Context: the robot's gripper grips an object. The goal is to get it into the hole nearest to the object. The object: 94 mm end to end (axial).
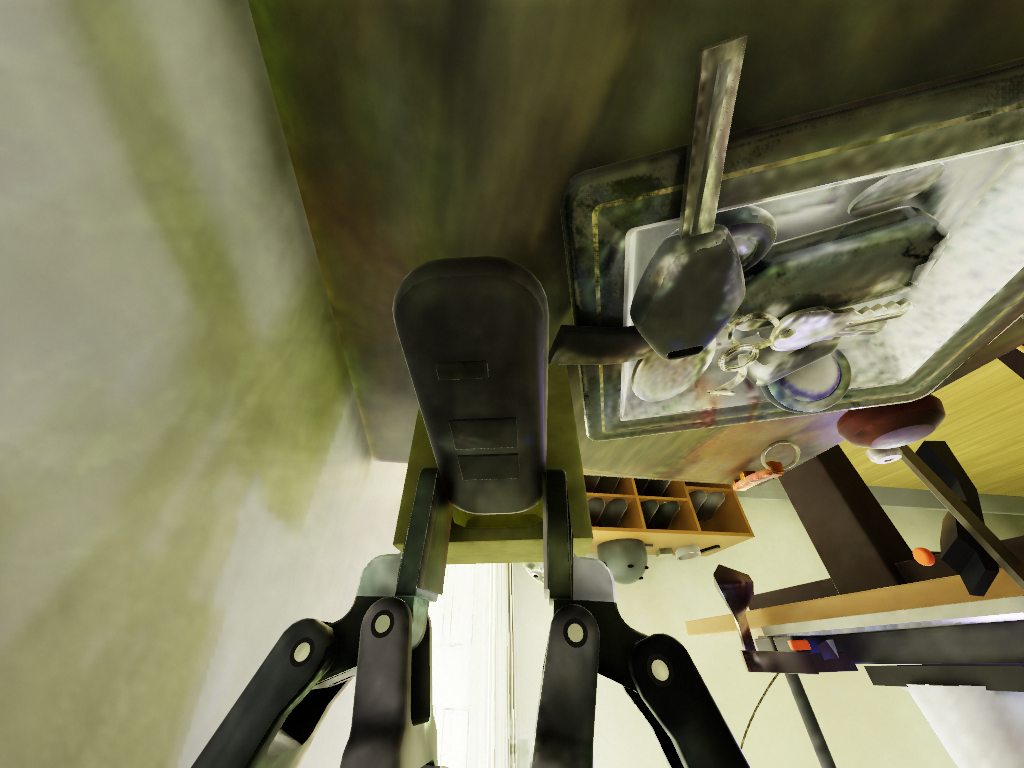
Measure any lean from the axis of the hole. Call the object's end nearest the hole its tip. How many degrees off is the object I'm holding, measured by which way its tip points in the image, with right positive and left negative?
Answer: -3°
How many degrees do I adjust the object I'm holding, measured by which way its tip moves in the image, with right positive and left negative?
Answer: 3°
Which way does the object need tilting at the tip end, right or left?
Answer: Right
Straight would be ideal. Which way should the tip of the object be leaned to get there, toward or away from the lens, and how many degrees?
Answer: Away from the lens, 11°
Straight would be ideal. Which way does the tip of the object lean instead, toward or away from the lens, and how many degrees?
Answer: Toward the lens, 11°
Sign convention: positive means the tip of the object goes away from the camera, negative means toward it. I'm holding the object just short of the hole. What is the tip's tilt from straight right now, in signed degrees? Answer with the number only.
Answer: -11
